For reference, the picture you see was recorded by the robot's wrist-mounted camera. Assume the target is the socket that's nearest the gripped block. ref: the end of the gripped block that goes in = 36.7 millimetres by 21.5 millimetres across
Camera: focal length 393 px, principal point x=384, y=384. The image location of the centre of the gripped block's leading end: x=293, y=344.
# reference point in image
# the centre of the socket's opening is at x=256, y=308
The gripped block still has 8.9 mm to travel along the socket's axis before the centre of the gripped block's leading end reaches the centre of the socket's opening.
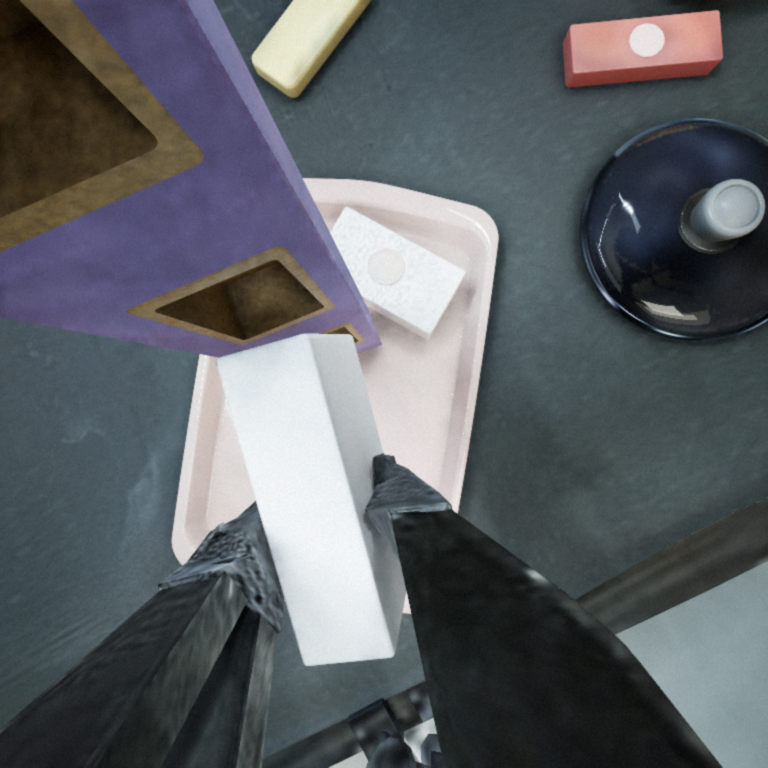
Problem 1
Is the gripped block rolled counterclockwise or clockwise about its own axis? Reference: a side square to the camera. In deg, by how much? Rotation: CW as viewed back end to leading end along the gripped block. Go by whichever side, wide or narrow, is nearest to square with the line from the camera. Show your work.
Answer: Across its leading end, its midline runs from x=255, y=354 to x=333, y=332
Square to the camera, that would run from x=250, y=354 to x=335, y=333
So it's rolled about 22° counterclockwise
Answer: counterclockwise, 22 degrees
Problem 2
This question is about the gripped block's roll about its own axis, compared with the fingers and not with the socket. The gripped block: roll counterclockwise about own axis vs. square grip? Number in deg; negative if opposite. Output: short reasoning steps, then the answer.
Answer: Across its leading end, its midline runs from x=255, y=354 to x=333, y=332
Square in the fingers, that would run from x=252, y=355 to x=335, y=333
So it's rolled about 9° counterclockwise
Answer: +9
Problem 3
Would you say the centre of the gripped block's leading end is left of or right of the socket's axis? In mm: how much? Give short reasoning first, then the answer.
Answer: Leading end at x=293, y=344, socket at x=256, y=308
Gap along the axis ≈ 8.9 mm
Pushed straight in, it lands at x=281, y=311
Its miss has a component of 21.9 px right
Scale that way ≈ 4.28 px/mm
Offset = 21.9 / 4.28 = 5.1 mm
Answer: right, 5.1 mm
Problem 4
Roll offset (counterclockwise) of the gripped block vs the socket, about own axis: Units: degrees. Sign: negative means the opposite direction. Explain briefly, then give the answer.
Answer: Across its leading end, its midline runs from x=255, y=354 to x=333, y=332
Matched to the socket, that would run from x=252, y=355 to x=335, y=333
So it's rolled about 8° counterclockwise
Answer: +8
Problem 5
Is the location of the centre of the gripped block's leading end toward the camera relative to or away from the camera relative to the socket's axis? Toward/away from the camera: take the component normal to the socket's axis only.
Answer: away
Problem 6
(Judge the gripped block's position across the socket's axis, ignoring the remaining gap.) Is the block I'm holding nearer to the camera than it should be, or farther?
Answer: It's farther than it should be.
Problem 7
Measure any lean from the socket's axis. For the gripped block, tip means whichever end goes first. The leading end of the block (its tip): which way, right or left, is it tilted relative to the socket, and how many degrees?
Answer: Right, 5°
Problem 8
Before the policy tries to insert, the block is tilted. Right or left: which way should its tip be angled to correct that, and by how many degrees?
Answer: Left, 5 degrees
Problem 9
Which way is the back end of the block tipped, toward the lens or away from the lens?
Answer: Away from the lens
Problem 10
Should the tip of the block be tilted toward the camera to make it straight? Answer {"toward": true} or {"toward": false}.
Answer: {"toward": false}
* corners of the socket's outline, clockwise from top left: x=151, y=310, x=276, y=258, x=325, y=307, x=244, y=340
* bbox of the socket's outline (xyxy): [151, 258, 325, 340]
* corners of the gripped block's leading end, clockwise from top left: x=211, y=359, x=306, y=332, x=352, y=333, x=285, y=352
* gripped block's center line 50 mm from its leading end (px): x=346, y=532
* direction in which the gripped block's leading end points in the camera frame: [-0.25, -0.96, -0.07]
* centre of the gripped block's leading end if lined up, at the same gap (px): x=270, y=344
